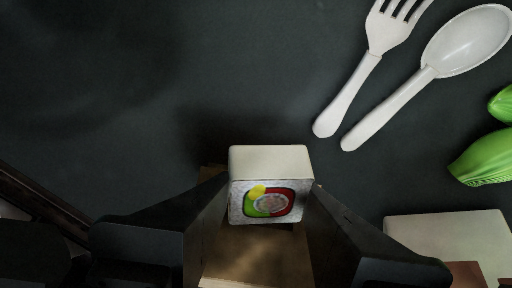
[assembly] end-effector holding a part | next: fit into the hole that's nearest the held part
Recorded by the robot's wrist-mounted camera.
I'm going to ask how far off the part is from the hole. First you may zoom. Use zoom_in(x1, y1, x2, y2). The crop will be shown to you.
zoom_in(210, 130, 360, 280)
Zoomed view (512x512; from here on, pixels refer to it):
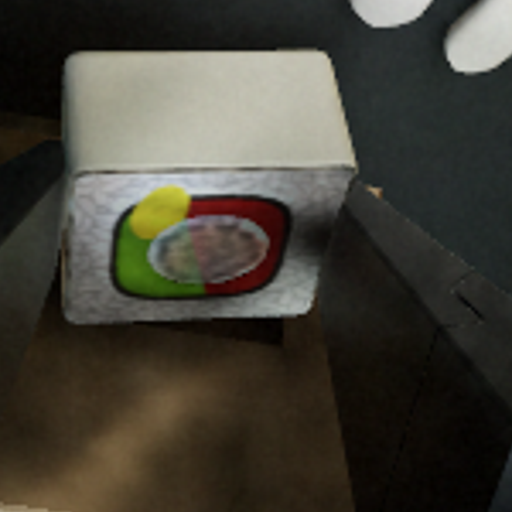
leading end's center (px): (180, 260)
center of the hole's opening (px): (191, 260)
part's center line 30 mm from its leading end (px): (199, 136)
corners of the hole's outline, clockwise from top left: (82, 175), (315, 212), (307, 350), (59, 312)
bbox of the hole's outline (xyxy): [59, 175, 315, 350]
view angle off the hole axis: 22 degrees
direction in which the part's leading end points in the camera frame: [-0.07, 0.69, 0.72]
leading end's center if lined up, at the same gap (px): (195, 249)
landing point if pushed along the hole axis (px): (176, 271)
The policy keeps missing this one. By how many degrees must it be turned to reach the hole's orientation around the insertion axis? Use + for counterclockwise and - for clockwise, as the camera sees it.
-11°
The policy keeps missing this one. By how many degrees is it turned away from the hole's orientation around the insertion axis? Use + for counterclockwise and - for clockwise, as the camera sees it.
11°
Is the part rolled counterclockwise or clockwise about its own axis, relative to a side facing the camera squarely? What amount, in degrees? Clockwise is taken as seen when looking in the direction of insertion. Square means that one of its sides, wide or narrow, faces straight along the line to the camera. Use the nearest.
counterclockwise, 13 degrees
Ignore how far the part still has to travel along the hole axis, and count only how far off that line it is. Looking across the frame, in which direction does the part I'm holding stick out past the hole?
To the left.
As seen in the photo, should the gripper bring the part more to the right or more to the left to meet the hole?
It should bring it more to the right.
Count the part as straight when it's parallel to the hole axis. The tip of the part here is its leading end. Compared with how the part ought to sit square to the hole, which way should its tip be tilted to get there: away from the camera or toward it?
Away from the camera
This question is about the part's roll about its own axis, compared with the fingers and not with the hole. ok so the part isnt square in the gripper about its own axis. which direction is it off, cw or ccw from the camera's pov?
ccw
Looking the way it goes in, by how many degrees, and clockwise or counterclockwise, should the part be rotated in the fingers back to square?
It should be rotated 10° clockwise back to square.
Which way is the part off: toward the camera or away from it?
Toward the camera, 3 mm.
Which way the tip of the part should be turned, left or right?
It should be turned to the left.
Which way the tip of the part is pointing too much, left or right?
It points too much to the right.
